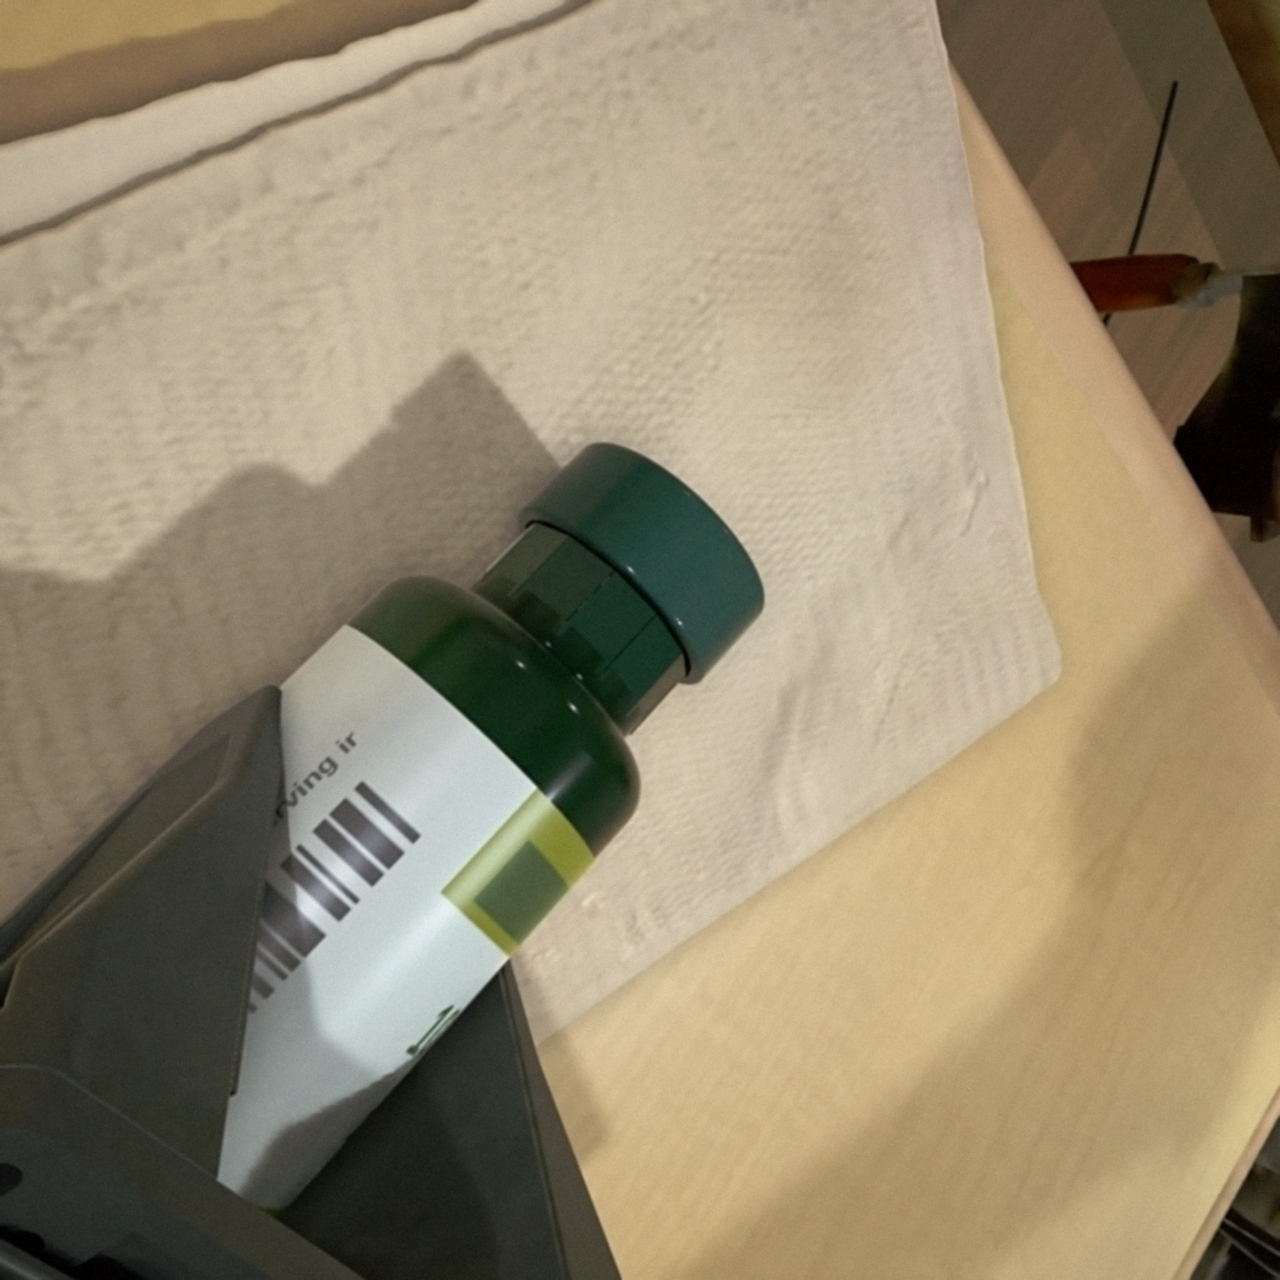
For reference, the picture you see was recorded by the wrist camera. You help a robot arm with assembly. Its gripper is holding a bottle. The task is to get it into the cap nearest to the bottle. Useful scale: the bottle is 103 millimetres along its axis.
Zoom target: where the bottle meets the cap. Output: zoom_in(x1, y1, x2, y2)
zoom_in(170, 550, 860, 1240)
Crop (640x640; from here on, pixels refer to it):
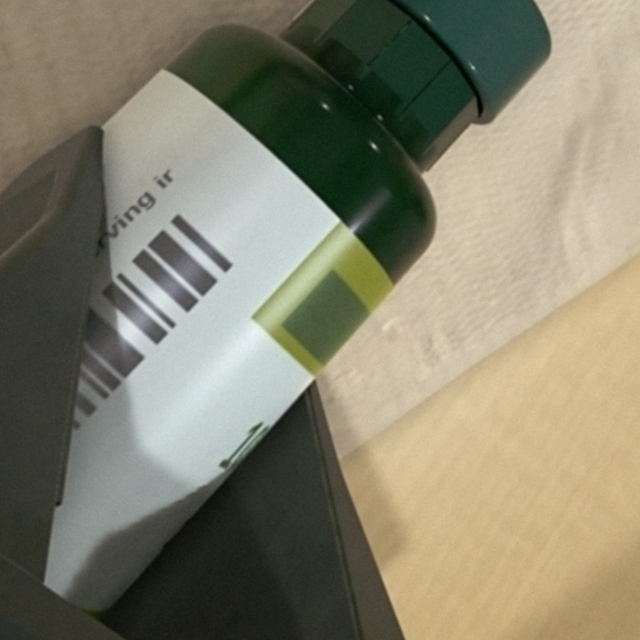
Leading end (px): (402,49)
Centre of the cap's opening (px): (404,47)
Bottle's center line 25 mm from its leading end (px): (298,158)
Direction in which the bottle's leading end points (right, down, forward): [0.66, -0.71, 0.26]
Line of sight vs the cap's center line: 75°
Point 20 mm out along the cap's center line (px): (323,133)
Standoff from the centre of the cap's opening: 1.1 mm
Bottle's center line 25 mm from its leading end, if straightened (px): (298,159)
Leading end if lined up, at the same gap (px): (400,51)
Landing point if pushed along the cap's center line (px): (407,44)
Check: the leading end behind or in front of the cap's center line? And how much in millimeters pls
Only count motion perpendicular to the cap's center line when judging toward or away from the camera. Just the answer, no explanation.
2.3 mm in front
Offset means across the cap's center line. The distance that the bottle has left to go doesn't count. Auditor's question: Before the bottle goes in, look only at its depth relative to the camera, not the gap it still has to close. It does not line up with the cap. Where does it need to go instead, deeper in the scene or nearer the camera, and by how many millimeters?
Deeper in the scene, 2.3 mm
